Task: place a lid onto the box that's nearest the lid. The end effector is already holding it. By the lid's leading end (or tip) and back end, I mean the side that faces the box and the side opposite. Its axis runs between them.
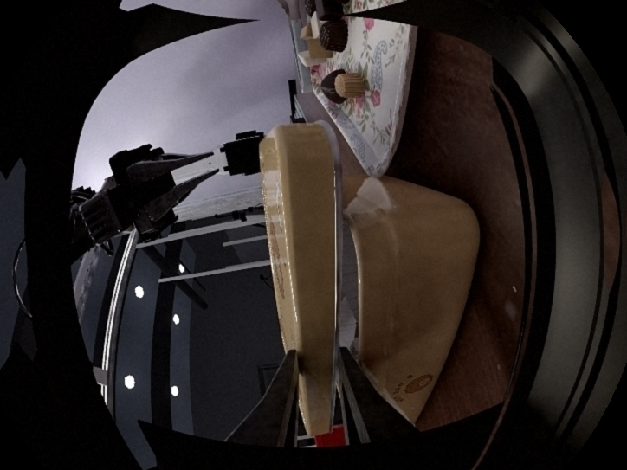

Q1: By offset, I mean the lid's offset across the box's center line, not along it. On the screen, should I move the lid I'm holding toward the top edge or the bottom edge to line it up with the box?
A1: bottom
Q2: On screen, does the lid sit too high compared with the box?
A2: Yes
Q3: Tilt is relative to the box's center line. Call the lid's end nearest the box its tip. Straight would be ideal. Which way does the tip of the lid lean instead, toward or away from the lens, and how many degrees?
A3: Away from the lens, 8.4°
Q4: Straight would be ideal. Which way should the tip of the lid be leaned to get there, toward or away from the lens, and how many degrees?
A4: Toward the lens, 8.4°
